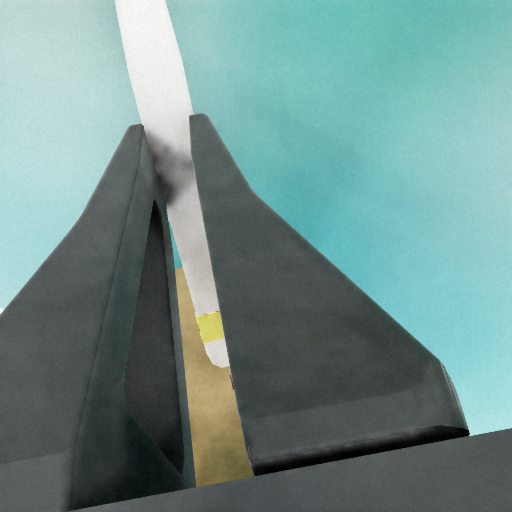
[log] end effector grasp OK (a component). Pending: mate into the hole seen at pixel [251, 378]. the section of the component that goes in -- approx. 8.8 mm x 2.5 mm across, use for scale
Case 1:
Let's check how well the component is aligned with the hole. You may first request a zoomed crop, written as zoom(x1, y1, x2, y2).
zoom(140, 270, 290, 420)
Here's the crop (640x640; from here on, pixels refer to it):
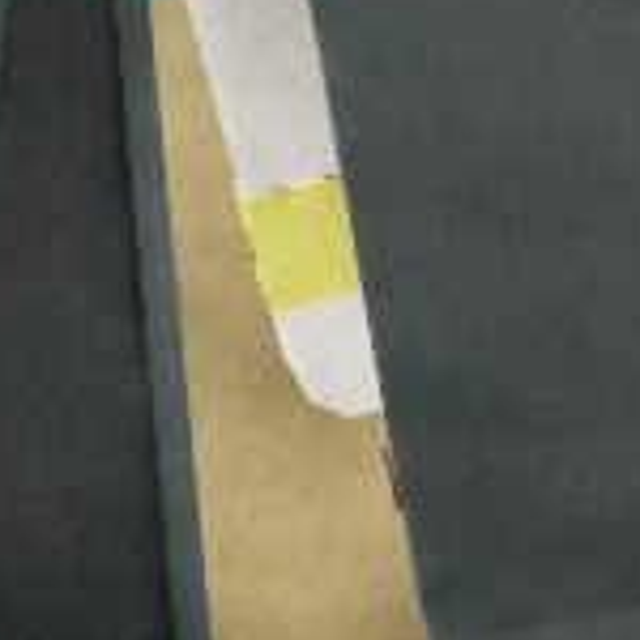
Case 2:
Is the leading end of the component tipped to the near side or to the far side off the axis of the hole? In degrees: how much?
3 deg to the near side
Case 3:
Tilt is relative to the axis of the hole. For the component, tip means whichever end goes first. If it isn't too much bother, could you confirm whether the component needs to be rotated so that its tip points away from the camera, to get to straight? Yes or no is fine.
Yes
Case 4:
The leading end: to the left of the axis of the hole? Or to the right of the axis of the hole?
left
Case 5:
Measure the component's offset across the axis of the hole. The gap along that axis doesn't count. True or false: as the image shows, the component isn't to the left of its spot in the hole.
False
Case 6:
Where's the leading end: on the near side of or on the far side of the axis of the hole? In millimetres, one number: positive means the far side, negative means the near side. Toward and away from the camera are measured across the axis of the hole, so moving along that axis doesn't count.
5
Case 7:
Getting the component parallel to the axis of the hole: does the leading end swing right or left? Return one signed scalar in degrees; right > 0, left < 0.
1
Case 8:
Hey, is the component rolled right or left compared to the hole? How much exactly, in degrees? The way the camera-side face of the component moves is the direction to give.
6 deg right
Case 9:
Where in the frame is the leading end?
(367, 399)
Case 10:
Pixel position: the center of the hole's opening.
(475, 461)
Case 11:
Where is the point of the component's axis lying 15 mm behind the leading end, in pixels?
(321, 219)
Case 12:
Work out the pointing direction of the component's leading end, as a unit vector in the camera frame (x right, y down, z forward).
[0.14, 0.79, 0.60]
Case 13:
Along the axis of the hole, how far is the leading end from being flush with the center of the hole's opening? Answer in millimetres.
2 mm
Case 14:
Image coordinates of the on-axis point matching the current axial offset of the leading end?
(471, 443)
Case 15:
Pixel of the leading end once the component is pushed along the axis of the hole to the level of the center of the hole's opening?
(372, 418)
